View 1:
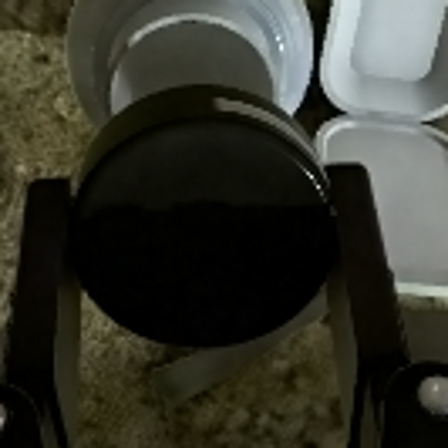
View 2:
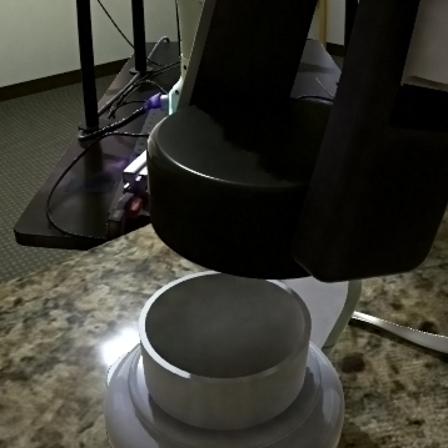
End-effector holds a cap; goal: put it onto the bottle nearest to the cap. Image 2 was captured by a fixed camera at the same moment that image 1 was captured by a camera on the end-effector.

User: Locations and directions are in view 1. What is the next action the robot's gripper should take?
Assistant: Move the cap 8.4 mm nearer to the camera. Then guide it straight on.
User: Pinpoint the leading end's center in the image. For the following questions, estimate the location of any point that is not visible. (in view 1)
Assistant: [201, 198]
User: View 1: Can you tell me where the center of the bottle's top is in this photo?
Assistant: [192, 99]
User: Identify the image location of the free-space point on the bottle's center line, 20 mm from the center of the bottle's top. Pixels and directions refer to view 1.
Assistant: [195, 145]
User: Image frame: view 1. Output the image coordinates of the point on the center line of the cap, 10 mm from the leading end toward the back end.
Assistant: [203, 230]
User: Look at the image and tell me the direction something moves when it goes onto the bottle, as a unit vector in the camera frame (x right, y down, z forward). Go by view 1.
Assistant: [-0.04, -0.43, 0.90]
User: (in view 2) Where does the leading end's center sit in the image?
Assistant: [267, 209]
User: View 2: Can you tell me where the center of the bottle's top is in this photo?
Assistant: [224, 320]
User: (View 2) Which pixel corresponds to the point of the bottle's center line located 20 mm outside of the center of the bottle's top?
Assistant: [224, 232]
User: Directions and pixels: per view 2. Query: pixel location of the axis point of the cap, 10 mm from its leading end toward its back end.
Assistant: [270, 157]
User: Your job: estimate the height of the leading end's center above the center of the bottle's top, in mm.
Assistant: 21.8 mm
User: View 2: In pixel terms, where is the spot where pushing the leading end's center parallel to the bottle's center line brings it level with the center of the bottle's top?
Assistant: [263, 305]
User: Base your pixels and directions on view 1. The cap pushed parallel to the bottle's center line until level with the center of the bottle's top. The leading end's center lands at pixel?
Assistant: [197, 142]
